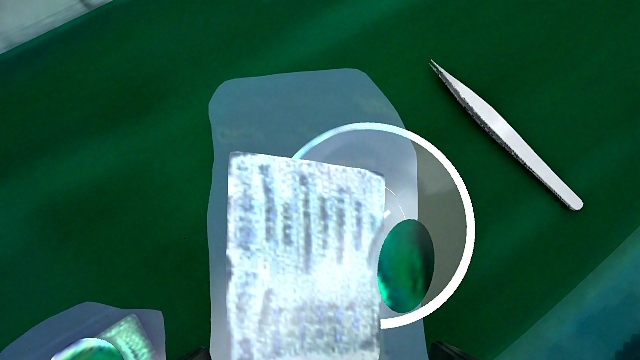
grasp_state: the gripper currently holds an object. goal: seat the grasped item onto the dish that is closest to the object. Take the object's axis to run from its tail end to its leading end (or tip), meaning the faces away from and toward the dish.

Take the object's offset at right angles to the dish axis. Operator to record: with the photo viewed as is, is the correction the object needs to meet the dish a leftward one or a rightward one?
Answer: Rightward
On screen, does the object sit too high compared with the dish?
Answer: No
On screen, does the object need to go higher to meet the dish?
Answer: Yes
